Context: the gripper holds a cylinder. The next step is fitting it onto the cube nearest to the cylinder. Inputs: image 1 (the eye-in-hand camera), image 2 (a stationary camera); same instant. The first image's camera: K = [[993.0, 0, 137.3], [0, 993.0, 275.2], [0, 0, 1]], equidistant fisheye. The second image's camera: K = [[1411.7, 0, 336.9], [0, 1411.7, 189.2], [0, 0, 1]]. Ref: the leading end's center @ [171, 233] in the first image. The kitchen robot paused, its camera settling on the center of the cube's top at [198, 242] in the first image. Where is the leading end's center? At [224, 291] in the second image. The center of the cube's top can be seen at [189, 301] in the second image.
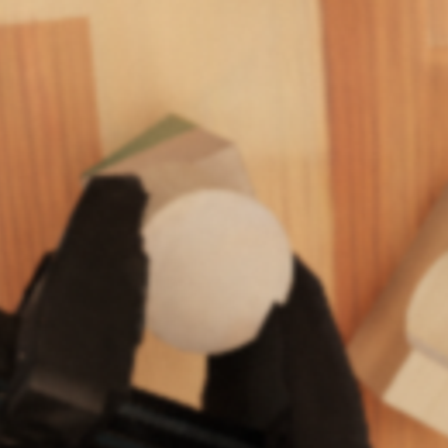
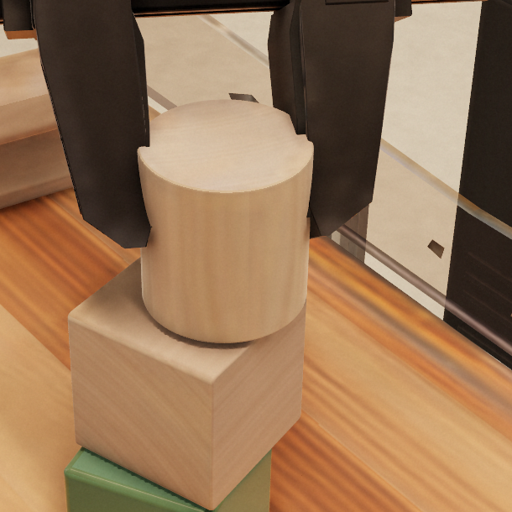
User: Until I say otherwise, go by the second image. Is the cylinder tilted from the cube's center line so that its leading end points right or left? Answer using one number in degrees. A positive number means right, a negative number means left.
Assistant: 0
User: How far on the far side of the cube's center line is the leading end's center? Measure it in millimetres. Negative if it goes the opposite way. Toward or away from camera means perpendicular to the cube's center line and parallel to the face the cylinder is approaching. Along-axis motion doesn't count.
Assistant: 1.0
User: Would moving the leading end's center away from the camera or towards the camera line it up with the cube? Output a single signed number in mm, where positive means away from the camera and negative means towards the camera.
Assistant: -1.0
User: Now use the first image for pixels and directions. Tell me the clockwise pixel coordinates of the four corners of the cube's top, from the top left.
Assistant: [99, 205], [237, 142], [290, 278], [159, 340]
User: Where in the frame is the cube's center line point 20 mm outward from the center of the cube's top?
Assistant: [225, 269]
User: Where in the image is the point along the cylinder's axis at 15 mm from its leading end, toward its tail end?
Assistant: [190, 252]
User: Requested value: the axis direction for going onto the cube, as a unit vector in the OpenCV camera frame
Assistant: [-0.18, -0.26, 0.95]
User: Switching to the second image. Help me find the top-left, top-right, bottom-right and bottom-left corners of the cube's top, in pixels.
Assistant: [64, 313], [169, 231], [309, 289], [212, 380]
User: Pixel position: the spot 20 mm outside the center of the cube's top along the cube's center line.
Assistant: [189, 203]
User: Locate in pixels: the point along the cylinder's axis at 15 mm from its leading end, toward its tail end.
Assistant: [225, 219]
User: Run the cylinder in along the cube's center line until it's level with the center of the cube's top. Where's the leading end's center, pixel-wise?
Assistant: [224, 297]
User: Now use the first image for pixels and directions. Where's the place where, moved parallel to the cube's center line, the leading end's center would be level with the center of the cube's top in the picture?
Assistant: [170, 232]
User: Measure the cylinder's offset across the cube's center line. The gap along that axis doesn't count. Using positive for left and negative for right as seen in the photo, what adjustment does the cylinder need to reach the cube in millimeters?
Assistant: -5.6 mm
